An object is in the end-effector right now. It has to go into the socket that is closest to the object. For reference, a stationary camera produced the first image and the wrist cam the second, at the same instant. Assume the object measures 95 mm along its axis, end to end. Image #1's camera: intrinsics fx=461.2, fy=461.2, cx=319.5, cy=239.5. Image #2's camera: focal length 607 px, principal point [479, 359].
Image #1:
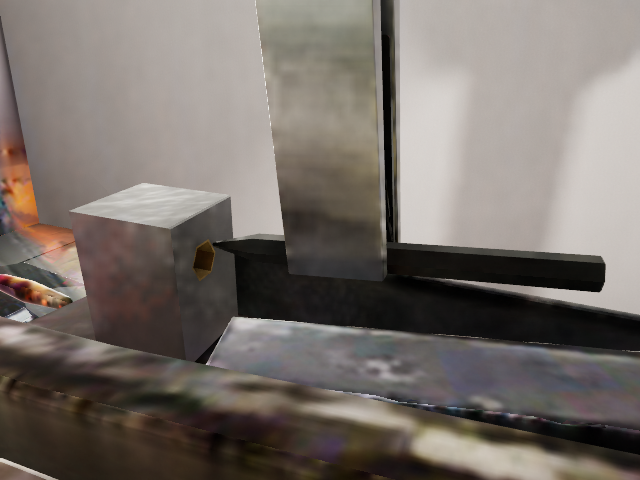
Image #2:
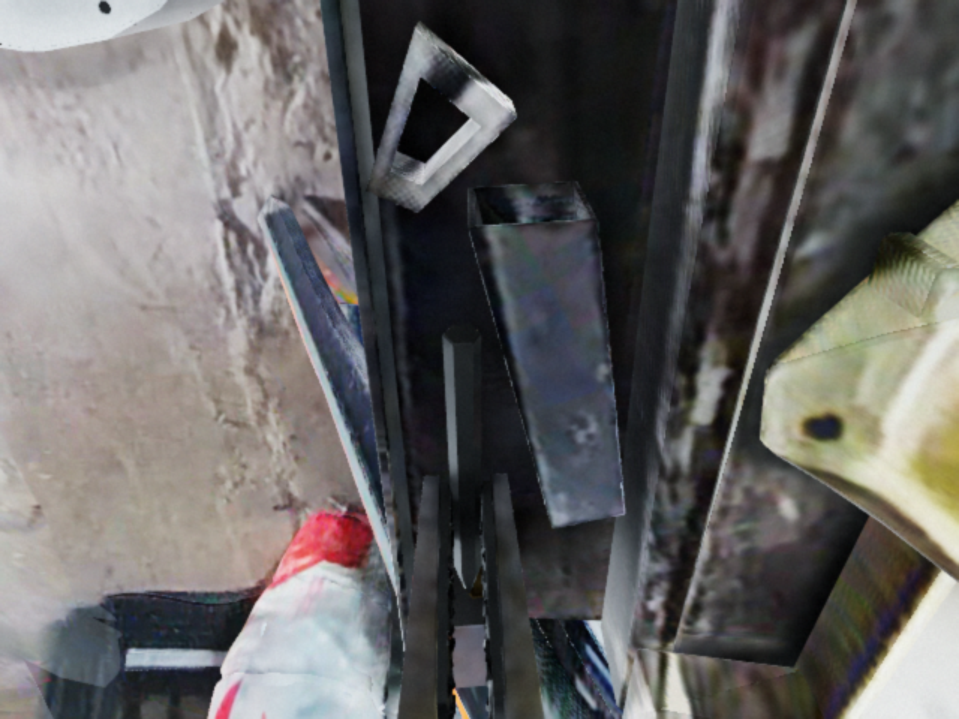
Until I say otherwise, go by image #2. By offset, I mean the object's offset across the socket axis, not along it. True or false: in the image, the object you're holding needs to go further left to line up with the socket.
False

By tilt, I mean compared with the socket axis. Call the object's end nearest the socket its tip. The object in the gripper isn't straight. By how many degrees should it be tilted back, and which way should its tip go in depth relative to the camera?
5°, tip toward the camera

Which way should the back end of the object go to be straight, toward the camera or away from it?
Away from the camera, by 5°.

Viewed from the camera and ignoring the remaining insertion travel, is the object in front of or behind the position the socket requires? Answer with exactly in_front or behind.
in_front

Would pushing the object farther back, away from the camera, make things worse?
No
